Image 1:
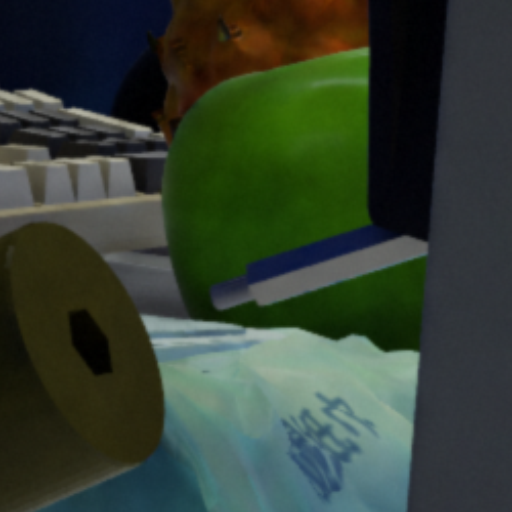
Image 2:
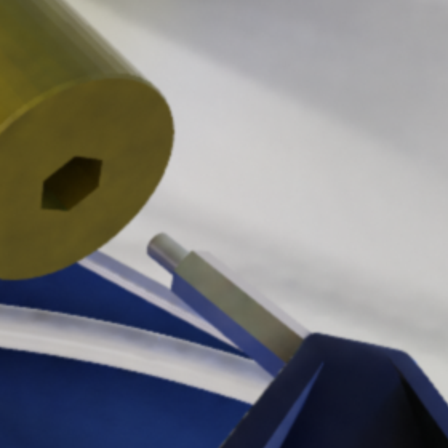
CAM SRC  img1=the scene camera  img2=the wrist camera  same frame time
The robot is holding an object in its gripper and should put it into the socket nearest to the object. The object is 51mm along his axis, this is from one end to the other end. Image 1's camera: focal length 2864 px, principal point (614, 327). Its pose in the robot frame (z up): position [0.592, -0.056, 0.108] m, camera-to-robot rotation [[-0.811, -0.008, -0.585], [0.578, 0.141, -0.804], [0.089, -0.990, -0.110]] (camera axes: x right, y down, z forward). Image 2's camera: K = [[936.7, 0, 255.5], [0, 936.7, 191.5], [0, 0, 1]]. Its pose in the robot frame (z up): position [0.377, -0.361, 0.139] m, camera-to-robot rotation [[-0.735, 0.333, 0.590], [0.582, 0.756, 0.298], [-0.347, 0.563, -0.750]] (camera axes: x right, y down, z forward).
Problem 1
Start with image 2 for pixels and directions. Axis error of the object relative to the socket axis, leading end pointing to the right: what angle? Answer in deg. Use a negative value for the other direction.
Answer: -7
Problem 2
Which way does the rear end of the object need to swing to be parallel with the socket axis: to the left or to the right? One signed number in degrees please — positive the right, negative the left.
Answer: -7
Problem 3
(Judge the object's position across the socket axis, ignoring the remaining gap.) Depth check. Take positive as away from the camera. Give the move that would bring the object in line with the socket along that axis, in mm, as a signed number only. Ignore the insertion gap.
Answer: +2.0
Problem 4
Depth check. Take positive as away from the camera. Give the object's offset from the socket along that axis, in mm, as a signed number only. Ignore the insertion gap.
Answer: -2.0
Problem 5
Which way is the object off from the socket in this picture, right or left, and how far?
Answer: Right, 2.5 mm
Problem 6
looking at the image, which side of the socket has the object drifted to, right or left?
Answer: right
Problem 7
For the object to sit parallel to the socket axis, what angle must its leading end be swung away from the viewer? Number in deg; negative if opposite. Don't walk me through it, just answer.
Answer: 0
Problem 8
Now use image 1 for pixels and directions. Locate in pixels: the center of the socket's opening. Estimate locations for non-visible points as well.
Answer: (90, 341)
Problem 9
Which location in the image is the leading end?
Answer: (214, 298)
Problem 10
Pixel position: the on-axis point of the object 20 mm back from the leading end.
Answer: (381, 244)
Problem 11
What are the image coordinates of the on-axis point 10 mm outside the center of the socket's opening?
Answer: (166, 307)
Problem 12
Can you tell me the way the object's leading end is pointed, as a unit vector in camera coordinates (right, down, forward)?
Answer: [-0.93, 0.29, 0.22]
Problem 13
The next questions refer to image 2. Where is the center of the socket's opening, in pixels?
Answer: (71, 184)
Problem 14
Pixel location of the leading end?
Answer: (155, 243)
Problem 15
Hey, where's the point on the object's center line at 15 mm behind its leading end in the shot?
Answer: (258, 327)
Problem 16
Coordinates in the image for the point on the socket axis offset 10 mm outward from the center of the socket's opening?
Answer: (121, 240)
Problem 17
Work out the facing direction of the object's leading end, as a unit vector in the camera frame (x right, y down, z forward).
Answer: [-0.72, -0.52, 0.46]
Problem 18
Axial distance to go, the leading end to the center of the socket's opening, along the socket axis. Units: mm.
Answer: 14.3 mm
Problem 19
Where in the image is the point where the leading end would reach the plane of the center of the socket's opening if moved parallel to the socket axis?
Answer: (81, 161)
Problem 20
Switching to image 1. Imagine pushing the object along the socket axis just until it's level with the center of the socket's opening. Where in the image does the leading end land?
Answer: (106, 347)
